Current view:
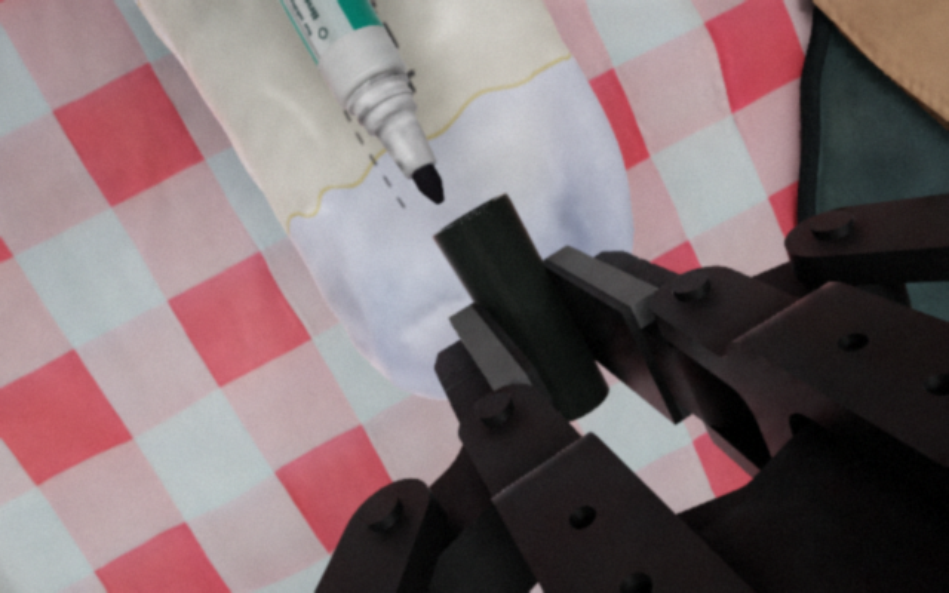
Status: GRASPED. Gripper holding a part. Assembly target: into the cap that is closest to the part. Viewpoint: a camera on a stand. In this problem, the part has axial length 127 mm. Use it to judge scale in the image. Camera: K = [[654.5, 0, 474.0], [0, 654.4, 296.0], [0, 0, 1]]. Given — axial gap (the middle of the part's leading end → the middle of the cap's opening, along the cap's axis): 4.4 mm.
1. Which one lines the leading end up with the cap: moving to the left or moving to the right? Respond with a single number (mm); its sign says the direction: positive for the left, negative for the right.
-4
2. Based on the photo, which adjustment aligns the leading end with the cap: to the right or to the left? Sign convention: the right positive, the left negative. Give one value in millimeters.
+4
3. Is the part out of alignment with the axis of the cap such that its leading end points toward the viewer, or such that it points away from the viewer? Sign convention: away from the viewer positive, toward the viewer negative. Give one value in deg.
-9.4
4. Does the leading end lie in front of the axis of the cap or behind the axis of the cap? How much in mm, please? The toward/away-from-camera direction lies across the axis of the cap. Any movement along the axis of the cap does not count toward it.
Can't tell exactly from this view: probably between 4 mm behind and 33 mm behind. I'd look again from closer, or from another side.
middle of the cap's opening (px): [468, 214]
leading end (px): [440, 202]
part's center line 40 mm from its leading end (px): [341, 32]
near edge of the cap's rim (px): [469, 214]
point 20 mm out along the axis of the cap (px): [413, 119]
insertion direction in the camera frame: [0.51, 0.85, 0.15]
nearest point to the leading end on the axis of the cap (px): [456, 193]
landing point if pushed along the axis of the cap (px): [452, 221]
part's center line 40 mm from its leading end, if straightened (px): [334, 21]
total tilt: 9.4°
